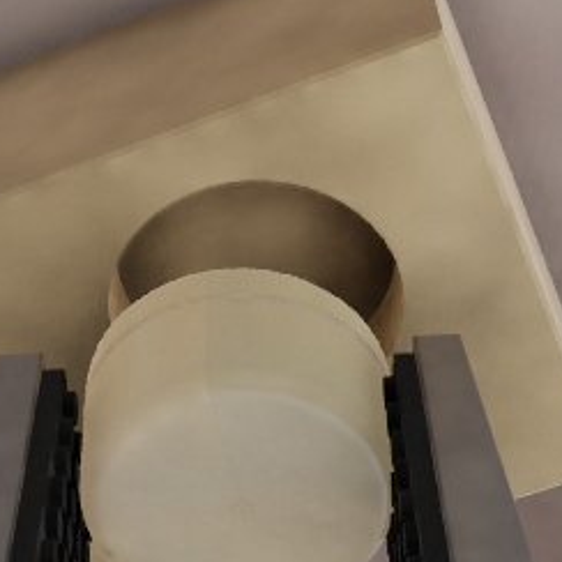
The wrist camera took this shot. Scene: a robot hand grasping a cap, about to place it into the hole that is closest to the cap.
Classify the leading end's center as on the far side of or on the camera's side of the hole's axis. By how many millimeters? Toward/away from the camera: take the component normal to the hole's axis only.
Far side, 2.5 mm
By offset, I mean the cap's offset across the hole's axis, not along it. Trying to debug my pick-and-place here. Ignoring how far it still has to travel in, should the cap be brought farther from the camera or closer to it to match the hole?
Closer
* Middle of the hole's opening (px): (256, 308)
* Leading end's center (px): (239, 391)
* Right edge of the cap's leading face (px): (390, 391)
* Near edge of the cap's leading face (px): (239, 264)
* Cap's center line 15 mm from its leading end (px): (239, 492)
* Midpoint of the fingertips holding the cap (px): (234, 451)
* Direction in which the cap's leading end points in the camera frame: [-0.03, -0.52, 0.85]
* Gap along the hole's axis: 11.0 mm
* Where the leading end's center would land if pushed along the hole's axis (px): (239, 328)
